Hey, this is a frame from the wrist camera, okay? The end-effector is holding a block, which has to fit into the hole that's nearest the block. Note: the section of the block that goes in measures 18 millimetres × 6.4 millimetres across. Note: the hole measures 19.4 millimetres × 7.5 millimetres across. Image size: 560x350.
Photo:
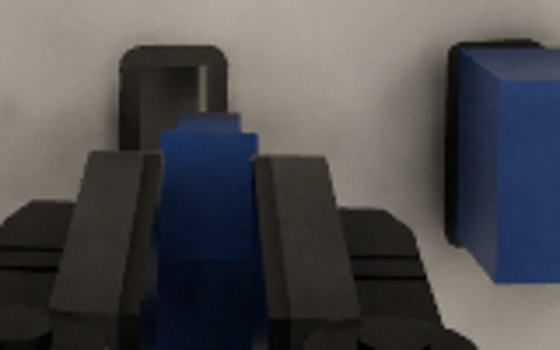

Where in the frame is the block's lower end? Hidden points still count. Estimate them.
(207, 194)

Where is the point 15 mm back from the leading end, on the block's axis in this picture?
(206, 255)

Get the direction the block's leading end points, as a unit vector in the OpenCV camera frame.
[0.04, -0.25, 0.97]

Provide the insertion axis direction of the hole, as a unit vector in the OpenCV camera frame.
[-0.07, -0.15, 0.99]

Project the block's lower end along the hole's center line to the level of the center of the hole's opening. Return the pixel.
(198, 170)

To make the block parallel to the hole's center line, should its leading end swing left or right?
Left

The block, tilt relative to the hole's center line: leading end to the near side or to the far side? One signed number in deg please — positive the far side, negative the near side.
-4

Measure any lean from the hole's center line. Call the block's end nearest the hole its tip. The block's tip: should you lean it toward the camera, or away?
away

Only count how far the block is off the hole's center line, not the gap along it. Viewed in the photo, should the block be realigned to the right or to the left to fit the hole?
Left

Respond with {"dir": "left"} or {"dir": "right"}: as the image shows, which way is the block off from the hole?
{"dir": "right"}

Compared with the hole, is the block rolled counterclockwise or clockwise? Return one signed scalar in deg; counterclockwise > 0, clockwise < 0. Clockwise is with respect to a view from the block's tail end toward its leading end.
-1

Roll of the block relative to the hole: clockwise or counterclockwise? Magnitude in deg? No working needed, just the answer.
1 degree clockwise

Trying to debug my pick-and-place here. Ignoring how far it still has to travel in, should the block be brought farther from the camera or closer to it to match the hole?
Closer

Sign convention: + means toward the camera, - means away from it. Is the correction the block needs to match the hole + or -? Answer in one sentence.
The correction is +.
